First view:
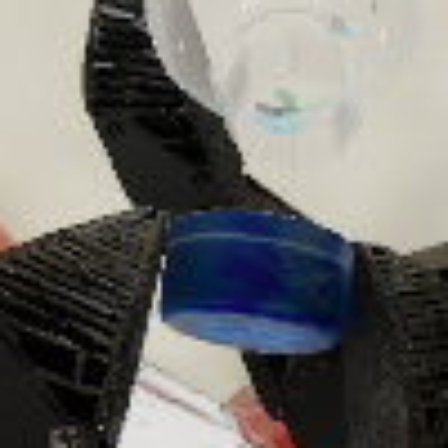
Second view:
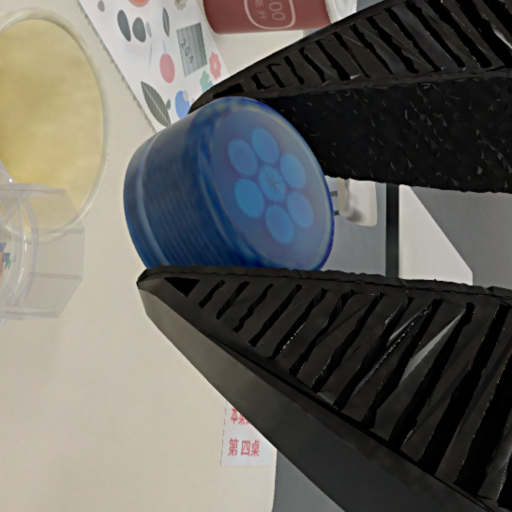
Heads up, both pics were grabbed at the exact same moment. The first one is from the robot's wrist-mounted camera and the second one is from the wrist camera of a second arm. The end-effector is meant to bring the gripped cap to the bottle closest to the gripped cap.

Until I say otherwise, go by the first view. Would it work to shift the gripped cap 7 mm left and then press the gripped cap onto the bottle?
Not yet. That move goes the wrong way. Swing the gripped cap's tail end 10 degrees right and 25 degrees closer to the camera, pivoting on its leading end. Shift the gripped cap 7 mm right. Then slide it straight on.
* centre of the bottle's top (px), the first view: [294, 123]
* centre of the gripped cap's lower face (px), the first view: [261, 239]
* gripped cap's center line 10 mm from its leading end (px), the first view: [253, 296]
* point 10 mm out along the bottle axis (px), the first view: [296, 161]
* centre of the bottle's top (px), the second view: [45, 251]
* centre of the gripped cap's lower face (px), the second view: [197, 219]
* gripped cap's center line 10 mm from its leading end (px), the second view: [240, 199]
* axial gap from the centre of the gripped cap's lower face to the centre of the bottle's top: 29 mm
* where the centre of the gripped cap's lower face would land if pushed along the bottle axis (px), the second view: [56, 219]
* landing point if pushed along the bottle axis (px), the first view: [258, 123]

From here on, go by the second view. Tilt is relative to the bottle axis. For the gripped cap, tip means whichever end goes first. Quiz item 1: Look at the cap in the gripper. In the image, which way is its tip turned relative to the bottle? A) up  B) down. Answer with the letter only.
B
